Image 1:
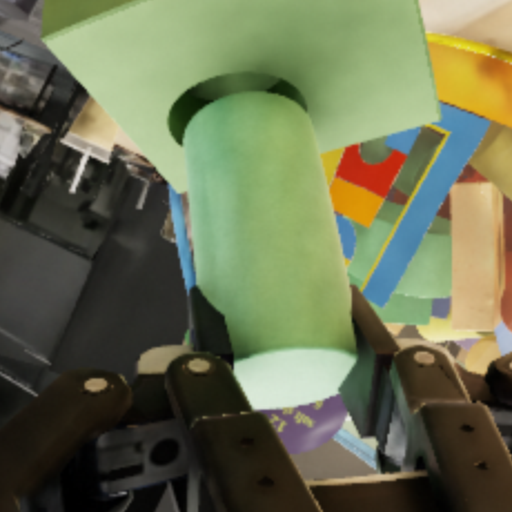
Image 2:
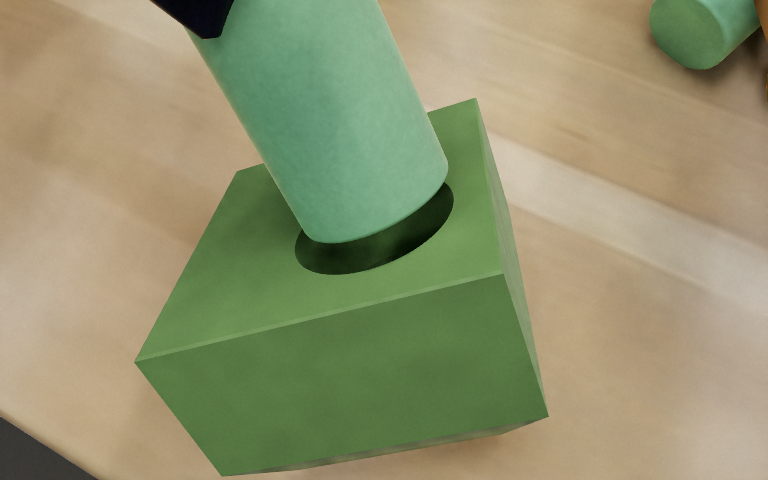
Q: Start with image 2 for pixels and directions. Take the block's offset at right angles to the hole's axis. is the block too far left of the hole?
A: no
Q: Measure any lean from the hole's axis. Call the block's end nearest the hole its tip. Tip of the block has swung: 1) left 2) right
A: 2
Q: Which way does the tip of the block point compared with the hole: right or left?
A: Right
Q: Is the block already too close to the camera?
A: No
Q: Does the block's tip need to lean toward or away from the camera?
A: It needs to lean away from the camera.
